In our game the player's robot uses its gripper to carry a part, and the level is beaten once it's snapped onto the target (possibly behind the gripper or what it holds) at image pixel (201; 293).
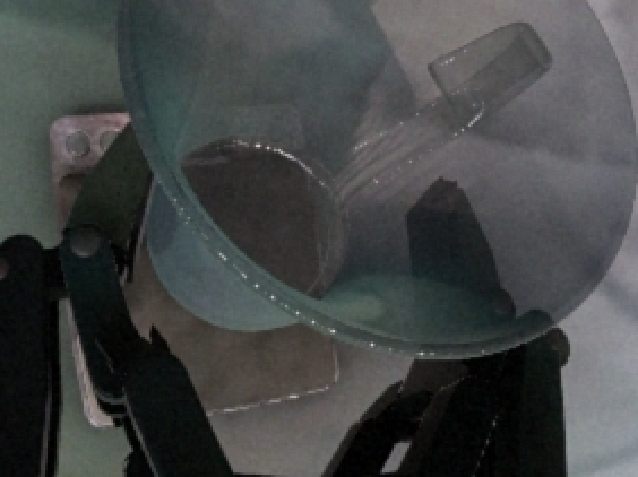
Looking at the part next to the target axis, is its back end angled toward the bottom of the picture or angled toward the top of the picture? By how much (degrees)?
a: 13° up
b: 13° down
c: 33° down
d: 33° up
a

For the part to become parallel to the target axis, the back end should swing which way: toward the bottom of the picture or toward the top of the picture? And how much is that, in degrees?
13° down

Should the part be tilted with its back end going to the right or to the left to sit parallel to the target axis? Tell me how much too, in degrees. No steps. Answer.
1° right

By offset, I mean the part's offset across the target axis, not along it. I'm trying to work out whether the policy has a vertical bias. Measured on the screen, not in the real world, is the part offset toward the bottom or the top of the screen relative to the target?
Top
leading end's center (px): (247, 232)
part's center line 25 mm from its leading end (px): (265, 214)

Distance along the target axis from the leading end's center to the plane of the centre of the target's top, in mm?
Hard to tell when looking along the axis: probably 17 to 39 mm. A look from the side would settle it.
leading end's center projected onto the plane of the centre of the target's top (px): (234, 231)
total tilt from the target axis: 13°
